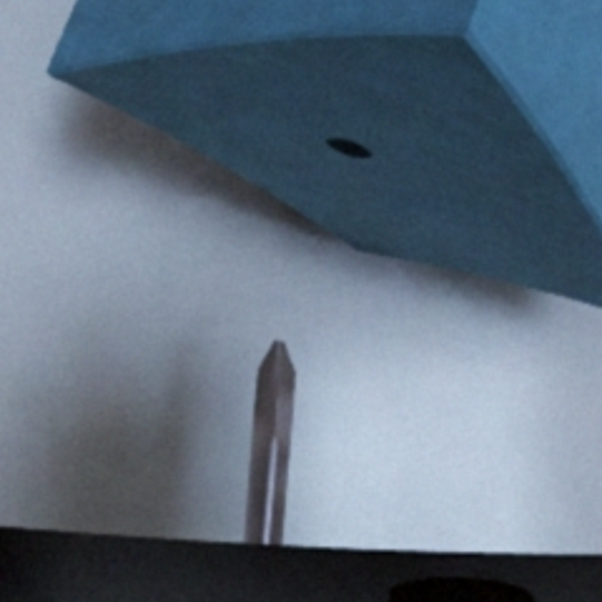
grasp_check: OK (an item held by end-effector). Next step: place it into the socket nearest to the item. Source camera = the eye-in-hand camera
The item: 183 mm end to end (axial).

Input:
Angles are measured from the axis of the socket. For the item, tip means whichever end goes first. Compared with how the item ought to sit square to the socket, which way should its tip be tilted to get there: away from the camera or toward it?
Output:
Toward it
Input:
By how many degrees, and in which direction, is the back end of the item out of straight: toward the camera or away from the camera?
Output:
8°, toward the camera
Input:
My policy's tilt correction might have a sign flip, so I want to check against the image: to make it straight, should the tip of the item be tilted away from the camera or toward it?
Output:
The tip should be tilted toward the camera.
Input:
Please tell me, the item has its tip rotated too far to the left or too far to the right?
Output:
Too far to the left.
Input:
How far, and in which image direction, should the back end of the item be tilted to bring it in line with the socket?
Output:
14° to the left
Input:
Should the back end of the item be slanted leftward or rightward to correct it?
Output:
It should be slanted leftward.
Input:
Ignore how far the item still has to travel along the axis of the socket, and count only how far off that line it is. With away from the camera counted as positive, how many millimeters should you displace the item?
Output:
-3 mm
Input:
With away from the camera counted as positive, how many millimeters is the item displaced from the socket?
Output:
3 mm
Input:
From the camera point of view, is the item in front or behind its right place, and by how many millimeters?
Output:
Behind, 3 mm
